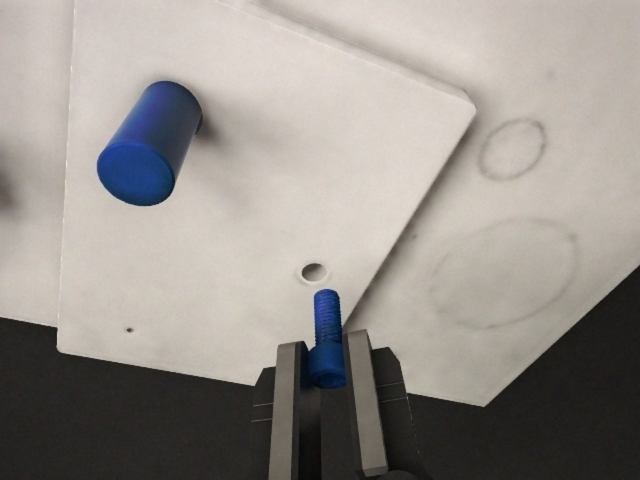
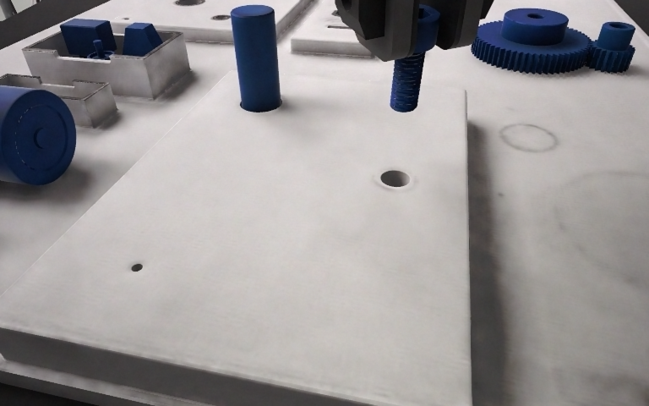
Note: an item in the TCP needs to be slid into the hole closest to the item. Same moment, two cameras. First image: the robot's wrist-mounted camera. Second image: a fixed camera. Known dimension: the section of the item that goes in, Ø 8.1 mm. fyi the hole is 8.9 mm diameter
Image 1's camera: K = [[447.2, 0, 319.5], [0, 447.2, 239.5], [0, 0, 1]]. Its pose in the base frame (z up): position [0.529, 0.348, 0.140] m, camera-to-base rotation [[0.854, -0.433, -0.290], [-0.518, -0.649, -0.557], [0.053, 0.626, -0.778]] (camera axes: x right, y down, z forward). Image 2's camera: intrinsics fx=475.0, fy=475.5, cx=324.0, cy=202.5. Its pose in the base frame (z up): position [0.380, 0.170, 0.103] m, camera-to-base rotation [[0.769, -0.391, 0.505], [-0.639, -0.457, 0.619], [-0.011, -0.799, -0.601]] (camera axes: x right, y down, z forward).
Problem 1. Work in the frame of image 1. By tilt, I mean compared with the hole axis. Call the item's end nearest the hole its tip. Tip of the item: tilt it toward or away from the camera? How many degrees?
Away, 8°
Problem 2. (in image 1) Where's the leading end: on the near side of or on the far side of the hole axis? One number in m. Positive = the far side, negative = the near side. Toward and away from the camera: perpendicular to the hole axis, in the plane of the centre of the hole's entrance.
-0.008
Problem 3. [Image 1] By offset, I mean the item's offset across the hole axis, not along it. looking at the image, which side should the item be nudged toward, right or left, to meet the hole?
left
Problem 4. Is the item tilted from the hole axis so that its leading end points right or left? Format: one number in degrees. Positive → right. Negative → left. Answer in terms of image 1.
+1
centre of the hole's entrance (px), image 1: [314, 272]
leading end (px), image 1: [326, 296]
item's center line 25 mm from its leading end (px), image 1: [330, 369]
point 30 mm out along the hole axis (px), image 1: [318, 338]
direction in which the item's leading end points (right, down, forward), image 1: [-0.04, -0.73, 0.68]
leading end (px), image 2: [403, 105]
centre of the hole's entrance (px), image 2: [395, 178]
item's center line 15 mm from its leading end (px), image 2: [409, 59]
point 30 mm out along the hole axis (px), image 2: [404, 86]
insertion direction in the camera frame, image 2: [0.01, 0.80, 0.60]
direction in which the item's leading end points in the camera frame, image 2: [0.01, 0.71, 0.71]
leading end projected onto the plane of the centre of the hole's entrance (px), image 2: [397, 163]
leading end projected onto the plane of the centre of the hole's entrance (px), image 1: [322, 255]
